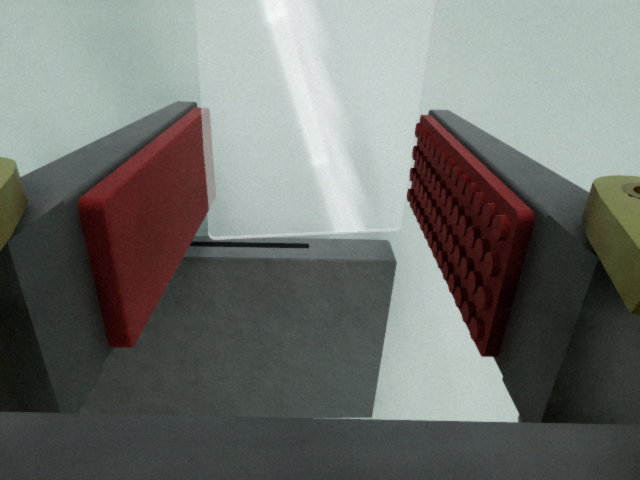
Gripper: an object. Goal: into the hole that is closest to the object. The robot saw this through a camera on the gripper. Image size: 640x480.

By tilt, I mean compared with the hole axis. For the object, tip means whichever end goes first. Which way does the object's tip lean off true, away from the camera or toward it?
Toward

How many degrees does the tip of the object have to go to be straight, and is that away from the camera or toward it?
3°, away from the camera

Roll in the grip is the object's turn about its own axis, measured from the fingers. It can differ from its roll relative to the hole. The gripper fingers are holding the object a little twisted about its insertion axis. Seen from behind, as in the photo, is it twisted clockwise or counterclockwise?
Counterclockwise

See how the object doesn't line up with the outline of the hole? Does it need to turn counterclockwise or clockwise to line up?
clockwise

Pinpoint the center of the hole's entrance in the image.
[208, 244]

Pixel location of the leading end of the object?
[309, 233]

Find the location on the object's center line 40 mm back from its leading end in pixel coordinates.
[318, 58]

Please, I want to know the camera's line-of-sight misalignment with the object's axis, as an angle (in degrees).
64 degrees

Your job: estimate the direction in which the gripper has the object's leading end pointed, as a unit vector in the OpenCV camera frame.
[-0.06, 0.89, 0.45]

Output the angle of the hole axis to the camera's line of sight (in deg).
59 degrees

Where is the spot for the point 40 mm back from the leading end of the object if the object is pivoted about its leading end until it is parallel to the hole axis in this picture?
[316, 60]

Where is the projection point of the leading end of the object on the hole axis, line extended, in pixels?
[208, 233]

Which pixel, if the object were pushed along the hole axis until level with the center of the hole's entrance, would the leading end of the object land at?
[308, 243]
